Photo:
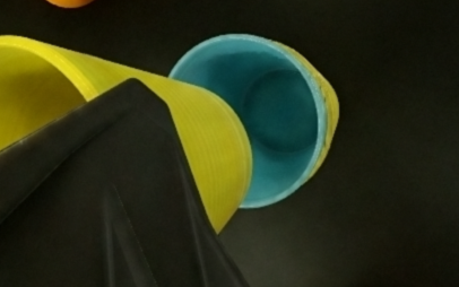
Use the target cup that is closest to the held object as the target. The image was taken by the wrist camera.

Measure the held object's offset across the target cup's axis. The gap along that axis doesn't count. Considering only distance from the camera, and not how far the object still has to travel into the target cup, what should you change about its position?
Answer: Move it closer to the camera
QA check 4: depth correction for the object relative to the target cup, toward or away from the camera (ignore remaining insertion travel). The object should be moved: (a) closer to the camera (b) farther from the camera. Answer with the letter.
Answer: a
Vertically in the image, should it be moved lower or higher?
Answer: Higher
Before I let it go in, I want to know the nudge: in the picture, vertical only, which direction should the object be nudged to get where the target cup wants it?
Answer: Up
